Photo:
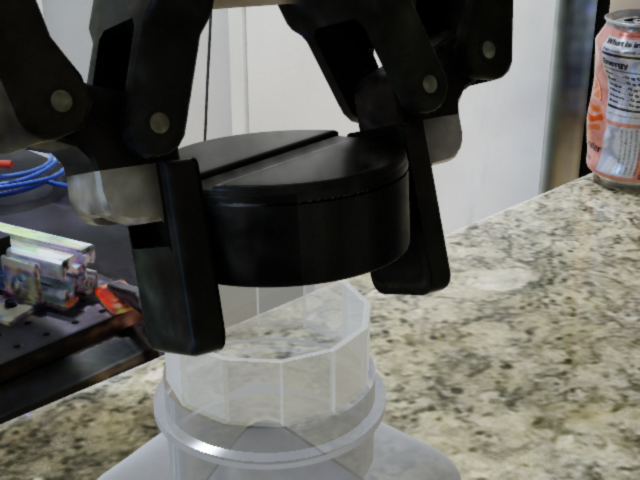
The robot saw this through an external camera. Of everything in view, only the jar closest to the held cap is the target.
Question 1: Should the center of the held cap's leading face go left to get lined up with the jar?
yes

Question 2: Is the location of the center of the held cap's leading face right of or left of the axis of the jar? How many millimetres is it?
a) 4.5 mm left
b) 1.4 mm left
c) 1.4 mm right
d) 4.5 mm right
d

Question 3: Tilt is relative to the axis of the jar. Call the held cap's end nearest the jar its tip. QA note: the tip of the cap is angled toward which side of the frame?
Right

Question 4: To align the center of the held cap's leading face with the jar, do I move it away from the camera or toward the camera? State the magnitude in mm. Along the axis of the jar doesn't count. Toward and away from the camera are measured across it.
away, 4.1 mm

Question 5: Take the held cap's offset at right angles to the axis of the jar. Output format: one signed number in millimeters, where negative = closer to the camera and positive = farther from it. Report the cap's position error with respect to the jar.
-4.1

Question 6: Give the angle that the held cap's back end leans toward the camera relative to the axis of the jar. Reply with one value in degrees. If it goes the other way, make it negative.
-6

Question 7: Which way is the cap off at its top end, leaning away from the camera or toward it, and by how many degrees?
Away from the camera, 6°

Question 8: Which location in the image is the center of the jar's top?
[267, 310]

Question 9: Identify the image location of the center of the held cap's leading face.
[286, 246]

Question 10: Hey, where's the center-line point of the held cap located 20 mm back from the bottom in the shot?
[281, 156]

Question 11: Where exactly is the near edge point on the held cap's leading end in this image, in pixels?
[288, 288]

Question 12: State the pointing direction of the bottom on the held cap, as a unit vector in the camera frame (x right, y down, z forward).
[0.05, 0.95, 0.30]

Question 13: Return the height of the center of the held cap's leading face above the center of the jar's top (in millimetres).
17.5 mm

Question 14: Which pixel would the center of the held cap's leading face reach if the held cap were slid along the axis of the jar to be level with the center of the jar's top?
[287, 318]
